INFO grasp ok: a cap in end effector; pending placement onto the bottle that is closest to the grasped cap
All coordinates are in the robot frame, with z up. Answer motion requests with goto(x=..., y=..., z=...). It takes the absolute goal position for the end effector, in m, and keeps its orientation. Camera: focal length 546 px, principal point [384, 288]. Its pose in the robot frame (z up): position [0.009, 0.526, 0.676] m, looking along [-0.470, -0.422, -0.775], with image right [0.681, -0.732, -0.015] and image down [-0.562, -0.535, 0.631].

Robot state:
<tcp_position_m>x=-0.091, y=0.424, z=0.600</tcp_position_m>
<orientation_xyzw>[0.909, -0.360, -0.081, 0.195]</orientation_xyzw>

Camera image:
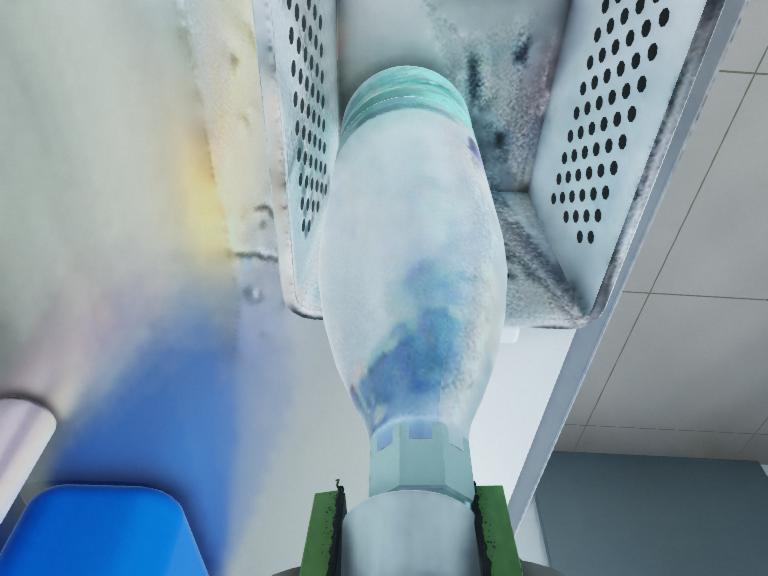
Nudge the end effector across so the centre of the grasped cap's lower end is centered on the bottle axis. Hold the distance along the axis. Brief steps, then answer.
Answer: Now at x=-0.091, y=0.424, z=0.600
Move by x=0.002, y=-0.002, z=0.000
x: -0.091 + 0.002 = -0.089
y: 0.424 - 0.002 = 0.422
z: 0.600 + 0.000 = 0.600
=> goto(x=-0.089, y=0.422, z=0.600)
